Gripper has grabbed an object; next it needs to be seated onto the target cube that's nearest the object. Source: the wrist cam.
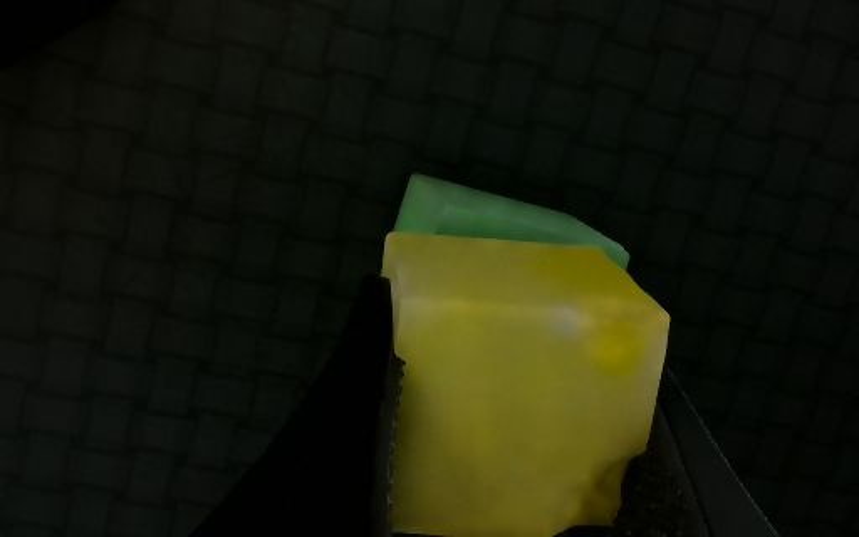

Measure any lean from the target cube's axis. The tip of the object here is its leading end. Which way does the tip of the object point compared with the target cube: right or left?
Right
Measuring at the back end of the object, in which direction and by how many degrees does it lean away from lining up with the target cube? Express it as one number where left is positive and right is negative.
+4°
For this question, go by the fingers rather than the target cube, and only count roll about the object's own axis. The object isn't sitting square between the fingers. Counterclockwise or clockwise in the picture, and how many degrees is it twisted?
Counterclockwise, 11°
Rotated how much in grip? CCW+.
+11°
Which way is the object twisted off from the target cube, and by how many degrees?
Counterclockwise, 12°
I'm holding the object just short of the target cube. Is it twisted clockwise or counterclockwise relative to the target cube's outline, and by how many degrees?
Counterclockwise, 12 degrees.
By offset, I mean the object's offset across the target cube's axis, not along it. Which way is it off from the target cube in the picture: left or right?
Left
